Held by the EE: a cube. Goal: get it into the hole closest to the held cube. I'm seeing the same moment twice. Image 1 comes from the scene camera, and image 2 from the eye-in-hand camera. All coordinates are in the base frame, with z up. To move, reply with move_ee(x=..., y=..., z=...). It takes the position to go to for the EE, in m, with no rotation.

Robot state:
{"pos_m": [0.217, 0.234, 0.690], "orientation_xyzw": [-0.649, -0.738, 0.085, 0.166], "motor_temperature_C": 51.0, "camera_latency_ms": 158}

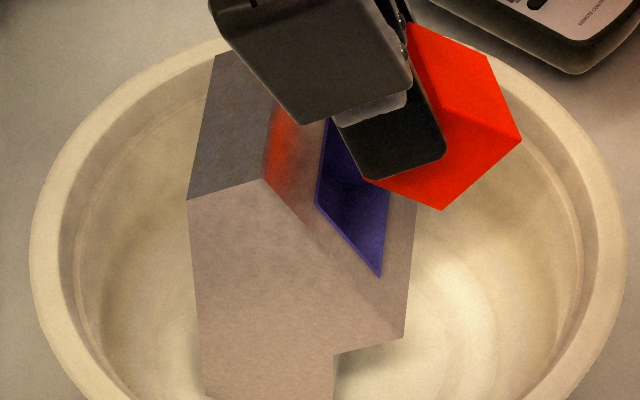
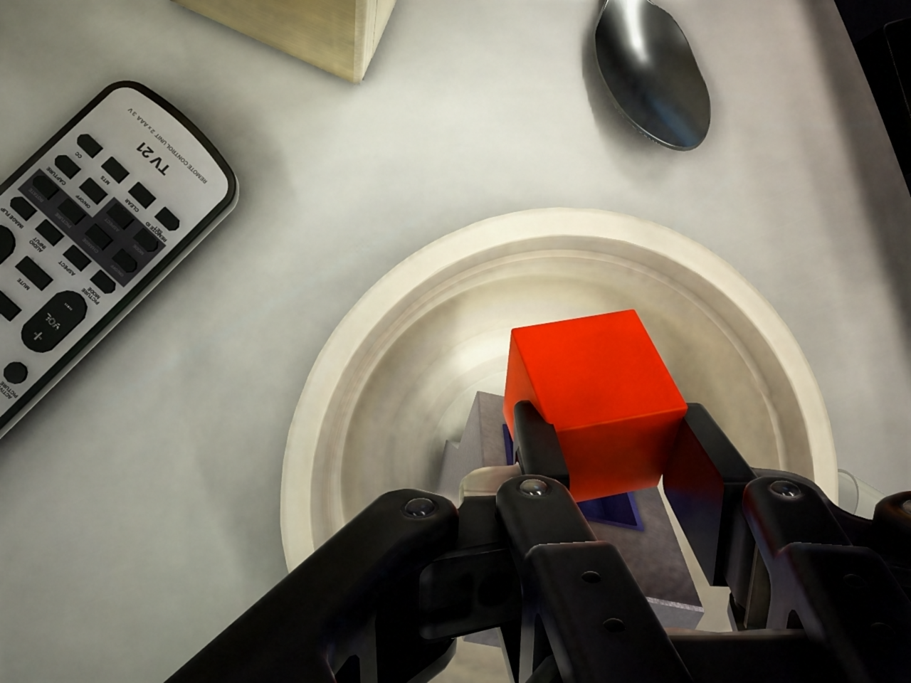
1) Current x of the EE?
0.217
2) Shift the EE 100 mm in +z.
move_ee(x=0.217, y=0.234, z=0.790)
